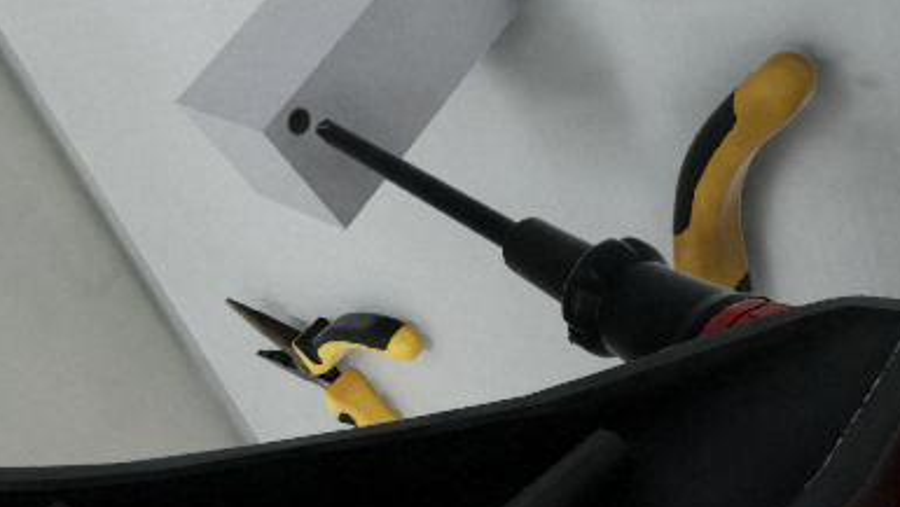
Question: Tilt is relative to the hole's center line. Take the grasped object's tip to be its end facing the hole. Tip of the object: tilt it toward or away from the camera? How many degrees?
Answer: Toward, 9°
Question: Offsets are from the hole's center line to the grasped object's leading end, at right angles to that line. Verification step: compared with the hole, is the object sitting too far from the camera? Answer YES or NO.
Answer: NO
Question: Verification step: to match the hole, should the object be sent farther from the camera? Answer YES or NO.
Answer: YES
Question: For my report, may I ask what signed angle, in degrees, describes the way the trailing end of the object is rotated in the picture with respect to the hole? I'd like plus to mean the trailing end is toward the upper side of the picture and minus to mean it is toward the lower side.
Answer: -6°
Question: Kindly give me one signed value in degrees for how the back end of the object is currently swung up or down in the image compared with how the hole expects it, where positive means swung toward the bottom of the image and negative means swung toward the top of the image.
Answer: +6°
